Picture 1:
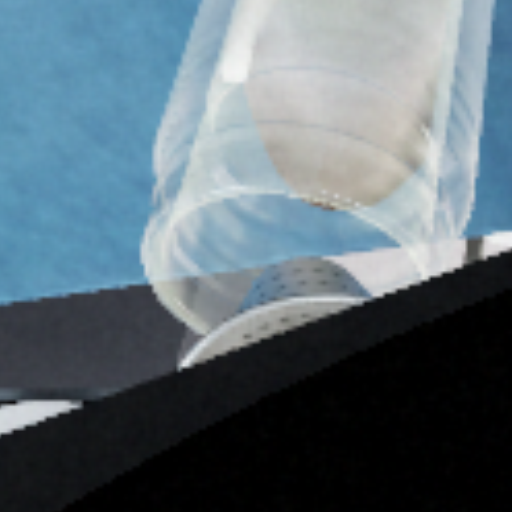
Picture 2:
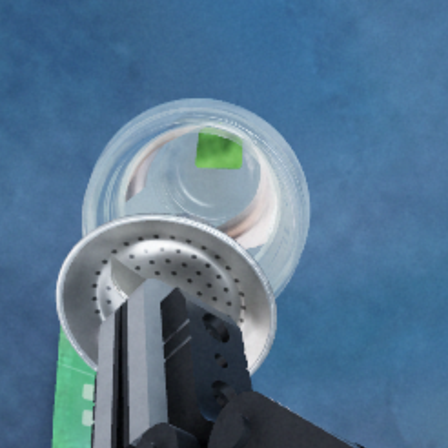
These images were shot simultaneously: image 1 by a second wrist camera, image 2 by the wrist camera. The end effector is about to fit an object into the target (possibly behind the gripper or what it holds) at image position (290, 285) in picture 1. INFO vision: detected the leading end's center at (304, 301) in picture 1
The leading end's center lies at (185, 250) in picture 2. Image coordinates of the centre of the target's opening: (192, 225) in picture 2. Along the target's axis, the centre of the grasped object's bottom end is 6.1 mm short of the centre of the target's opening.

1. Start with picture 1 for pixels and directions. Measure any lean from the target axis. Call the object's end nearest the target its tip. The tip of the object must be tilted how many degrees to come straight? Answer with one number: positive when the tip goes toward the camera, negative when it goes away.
+17°
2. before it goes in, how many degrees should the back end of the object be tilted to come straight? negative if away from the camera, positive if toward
-17°
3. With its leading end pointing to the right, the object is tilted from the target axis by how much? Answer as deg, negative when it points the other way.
-11
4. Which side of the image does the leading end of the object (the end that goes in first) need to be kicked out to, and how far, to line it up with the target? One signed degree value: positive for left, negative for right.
-11°
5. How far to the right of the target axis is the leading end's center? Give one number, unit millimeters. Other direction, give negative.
3
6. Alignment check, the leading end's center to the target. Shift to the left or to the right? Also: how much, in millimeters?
left, 3 mm
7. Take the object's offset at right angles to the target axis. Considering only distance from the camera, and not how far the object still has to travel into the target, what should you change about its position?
Move it farther from the camera
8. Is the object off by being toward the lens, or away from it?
Toward the lens, 5 mm.
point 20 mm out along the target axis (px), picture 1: (270, 378)
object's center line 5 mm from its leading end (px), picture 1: (306, 319)
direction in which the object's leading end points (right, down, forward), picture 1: [-0.12, -0.58, 0.81]
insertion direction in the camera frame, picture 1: [0.13, -0.76, 0.64]
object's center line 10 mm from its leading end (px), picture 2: (177, 272)
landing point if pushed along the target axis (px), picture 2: (186, 246)
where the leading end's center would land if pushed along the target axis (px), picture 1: (309, 274)
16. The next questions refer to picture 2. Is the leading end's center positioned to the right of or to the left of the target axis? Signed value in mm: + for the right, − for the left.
-2
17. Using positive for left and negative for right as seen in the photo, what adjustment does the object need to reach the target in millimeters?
-2 mm
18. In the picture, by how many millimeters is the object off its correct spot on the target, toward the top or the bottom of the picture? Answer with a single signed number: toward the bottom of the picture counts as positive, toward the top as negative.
+5 mm
